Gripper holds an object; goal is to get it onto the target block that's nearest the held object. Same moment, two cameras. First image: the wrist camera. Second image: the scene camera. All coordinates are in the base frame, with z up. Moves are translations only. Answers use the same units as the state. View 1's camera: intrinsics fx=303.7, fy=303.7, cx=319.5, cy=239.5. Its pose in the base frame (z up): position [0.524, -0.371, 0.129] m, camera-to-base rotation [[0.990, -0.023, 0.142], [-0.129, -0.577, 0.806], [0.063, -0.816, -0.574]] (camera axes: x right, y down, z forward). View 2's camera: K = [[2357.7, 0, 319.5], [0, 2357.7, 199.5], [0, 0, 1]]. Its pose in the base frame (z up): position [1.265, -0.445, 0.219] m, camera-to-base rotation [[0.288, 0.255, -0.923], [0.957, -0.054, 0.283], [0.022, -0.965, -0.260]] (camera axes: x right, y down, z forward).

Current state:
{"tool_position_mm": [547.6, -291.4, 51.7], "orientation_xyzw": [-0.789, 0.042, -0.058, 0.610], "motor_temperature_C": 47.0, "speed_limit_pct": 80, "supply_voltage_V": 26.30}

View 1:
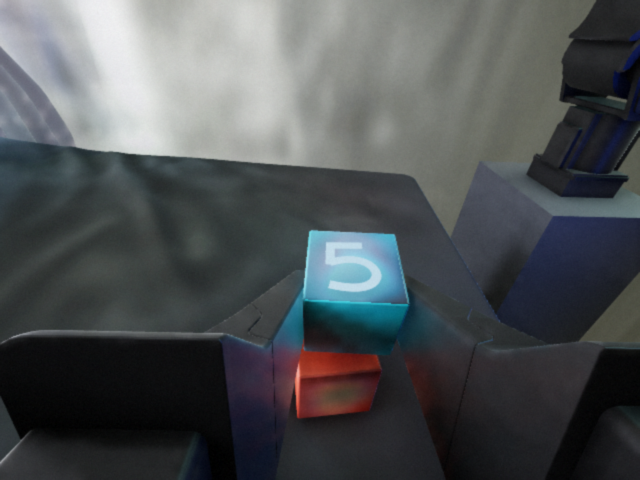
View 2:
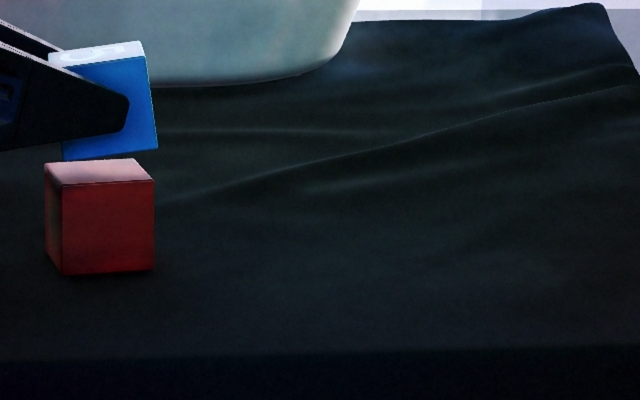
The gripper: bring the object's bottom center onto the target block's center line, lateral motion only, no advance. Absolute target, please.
[543.6, -294.0, 51.7]
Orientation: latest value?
[-0.789, 0.042, -0.058, 0.610]
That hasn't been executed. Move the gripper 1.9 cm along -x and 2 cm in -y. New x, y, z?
[528.6, -311.4, 51.7]
